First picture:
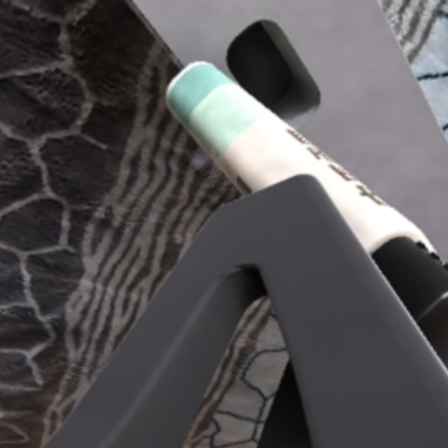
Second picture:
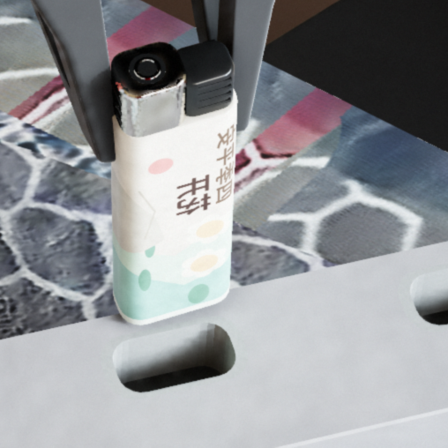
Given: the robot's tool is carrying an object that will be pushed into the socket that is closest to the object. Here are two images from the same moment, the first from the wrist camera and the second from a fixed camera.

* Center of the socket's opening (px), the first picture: (275, 79)
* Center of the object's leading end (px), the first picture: (214, 114)
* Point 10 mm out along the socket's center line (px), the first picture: (293, 93)
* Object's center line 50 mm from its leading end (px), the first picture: (336, 232)
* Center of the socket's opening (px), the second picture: (174, 357)
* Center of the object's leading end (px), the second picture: (171, 291)
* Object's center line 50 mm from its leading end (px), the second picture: (173, 154)
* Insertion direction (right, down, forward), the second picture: [-0.02, 0.60, 0.80]
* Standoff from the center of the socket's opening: 2 mm
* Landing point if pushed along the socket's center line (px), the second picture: (171, 297)
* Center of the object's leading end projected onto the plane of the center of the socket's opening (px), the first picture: (212, 111)
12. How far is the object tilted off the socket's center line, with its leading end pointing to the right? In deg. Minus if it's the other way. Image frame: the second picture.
+2
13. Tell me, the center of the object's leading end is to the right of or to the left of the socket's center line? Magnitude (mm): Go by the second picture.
Left, 2 mm
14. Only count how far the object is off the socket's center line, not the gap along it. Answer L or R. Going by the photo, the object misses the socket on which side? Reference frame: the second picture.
L
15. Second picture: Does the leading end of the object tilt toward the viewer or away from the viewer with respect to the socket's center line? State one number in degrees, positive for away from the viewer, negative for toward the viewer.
+3
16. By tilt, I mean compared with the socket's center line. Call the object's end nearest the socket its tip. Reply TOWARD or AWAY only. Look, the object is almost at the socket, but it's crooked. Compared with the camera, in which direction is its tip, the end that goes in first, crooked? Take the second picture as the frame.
AWAY
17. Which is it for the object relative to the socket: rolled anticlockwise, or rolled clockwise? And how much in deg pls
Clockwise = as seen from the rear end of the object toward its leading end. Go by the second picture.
Anticlockwise, 3°
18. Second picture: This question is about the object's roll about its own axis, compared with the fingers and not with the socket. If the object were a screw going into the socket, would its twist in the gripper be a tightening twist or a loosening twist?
It would be a loosening twist of 3 degrees.
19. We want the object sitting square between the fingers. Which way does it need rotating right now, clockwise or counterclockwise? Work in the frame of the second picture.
It needs rotating clockwise, by 3°.
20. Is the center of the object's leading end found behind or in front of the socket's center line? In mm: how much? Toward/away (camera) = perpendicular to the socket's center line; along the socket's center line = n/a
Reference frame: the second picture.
Behind, 14 mm
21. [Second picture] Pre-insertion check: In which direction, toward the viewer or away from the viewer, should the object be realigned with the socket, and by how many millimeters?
Toward the viewer, 14 mm
